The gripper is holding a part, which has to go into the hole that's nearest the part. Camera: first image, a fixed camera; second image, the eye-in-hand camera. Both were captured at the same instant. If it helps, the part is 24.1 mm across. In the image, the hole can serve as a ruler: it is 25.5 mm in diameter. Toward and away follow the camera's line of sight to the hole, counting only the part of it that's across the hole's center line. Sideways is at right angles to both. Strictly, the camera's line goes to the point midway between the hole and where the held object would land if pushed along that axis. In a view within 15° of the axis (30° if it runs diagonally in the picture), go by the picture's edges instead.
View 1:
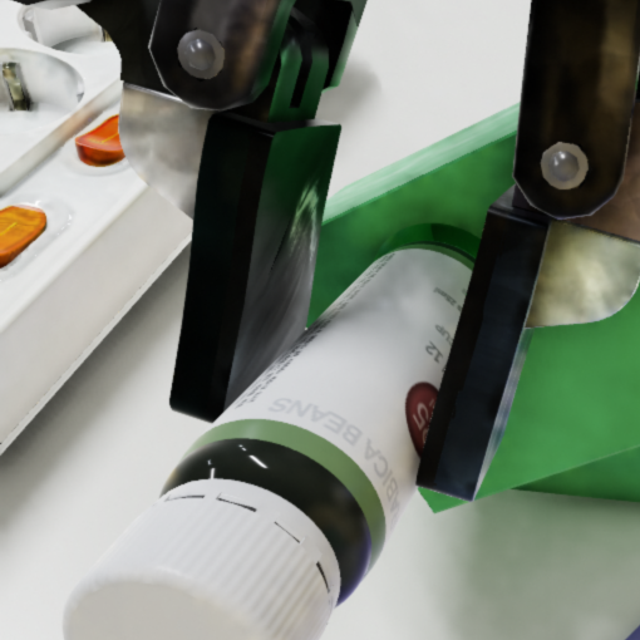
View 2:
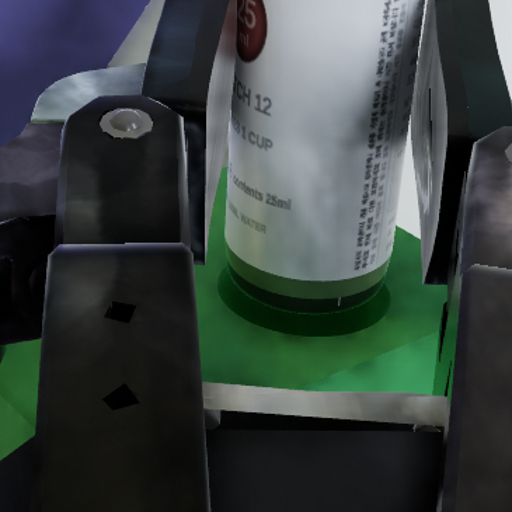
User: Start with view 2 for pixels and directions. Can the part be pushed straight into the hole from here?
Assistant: No. Move the part 0.6 mm towards the camera. Then push it straight in.
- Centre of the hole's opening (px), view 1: (443, 293)
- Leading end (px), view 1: (439, 300)
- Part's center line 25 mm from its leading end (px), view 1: (385, 372)
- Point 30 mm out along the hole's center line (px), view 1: (371, 385)
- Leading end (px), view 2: (305, 278)
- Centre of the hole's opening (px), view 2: (304, 289)
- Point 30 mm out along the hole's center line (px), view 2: (326, 97)
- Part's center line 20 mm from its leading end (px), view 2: (316, 154)
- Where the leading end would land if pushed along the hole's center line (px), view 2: (304, 287)
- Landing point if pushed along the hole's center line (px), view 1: (442, 296)
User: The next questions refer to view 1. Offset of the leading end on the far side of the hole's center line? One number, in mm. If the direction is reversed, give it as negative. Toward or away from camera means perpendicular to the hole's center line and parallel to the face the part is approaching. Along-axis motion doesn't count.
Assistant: 0.5
